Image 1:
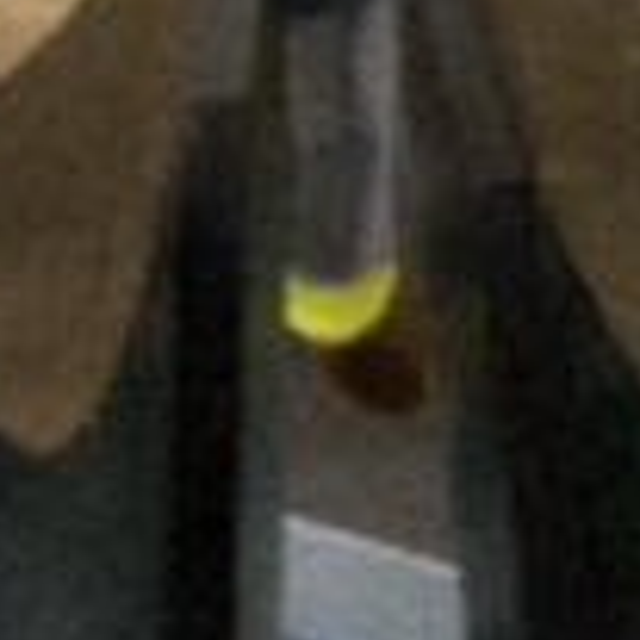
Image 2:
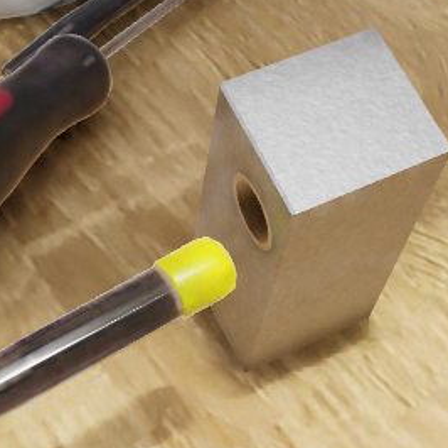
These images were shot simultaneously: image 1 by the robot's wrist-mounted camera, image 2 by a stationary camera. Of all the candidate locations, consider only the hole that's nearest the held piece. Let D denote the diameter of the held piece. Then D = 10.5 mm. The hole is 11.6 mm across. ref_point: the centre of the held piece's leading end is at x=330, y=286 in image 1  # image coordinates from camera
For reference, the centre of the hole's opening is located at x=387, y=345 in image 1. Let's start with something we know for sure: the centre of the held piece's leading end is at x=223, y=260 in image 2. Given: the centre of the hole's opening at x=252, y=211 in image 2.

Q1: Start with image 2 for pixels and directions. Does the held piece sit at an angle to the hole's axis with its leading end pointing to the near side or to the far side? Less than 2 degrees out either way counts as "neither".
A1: far side

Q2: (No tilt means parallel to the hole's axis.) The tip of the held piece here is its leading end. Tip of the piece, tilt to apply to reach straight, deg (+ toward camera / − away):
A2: 5°

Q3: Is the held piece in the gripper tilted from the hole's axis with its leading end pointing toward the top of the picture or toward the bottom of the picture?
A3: up

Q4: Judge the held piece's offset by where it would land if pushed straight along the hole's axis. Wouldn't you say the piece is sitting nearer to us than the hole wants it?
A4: Yes

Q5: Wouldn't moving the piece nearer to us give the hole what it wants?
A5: No
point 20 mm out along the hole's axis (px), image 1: x=424, y=250
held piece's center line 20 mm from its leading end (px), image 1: x=329, y=181
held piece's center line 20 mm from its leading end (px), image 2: x=118, y=319
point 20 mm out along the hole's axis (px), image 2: x=143, y=255
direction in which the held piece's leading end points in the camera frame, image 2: [0.81, -0.42, 0.41]
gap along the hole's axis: 0.8 cm
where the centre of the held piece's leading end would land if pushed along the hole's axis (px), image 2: x=268, y=241
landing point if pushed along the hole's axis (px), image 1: x=318, y=324

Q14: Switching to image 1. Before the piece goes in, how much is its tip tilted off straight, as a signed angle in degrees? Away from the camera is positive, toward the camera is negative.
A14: +3°

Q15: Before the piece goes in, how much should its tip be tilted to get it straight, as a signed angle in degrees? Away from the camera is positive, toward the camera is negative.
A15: -3°
